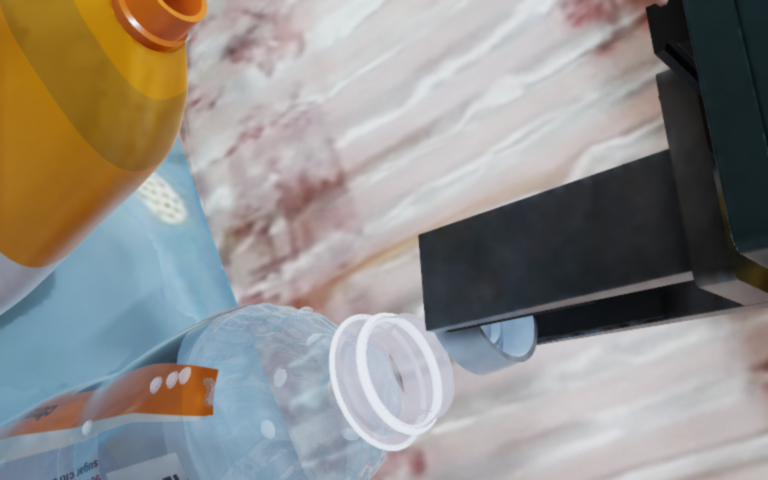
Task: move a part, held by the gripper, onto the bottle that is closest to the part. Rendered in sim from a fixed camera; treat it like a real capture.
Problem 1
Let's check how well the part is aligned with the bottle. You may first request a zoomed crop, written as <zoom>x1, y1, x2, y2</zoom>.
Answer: <zoom>280, 190, 540, 450</zoom>
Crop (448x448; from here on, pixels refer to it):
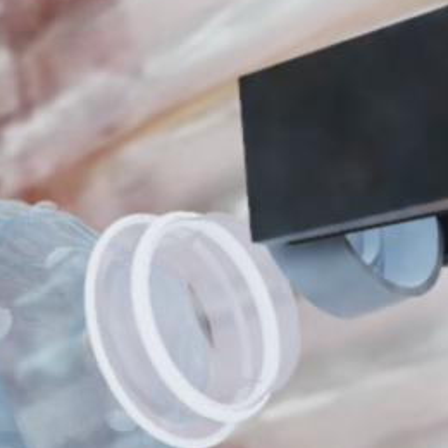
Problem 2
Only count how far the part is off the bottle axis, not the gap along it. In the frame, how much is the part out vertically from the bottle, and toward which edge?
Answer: 8 mm, toward the top edge
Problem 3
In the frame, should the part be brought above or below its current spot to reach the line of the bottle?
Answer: Below
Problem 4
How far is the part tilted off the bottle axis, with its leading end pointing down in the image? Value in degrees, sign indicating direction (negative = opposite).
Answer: 0
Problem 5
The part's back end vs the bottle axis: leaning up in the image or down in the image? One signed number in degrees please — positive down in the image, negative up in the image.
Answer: 0
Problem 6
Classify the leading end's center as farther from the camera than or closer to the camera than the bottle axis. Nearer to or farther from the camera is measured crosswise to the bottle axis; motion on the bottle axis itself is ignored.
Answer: farther
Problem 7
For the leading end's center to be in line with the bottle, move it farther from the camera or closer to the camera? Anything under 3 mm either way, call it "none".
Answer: none
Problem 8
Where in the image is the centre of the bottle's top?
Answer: (241, 300)
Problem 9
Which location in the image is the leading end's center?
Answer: (314, 214)
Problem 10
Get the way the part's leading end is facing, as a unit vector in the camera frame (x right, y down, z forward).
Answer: [-0.73, 0.40, 0.55]
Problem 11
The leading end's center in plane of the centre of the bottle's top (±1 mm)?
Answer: no
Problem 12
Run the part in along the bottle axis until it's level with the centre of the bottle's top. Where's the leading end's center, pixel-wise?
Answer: (228, 251)
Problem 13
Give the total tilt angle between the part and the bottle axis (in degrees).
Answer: 1
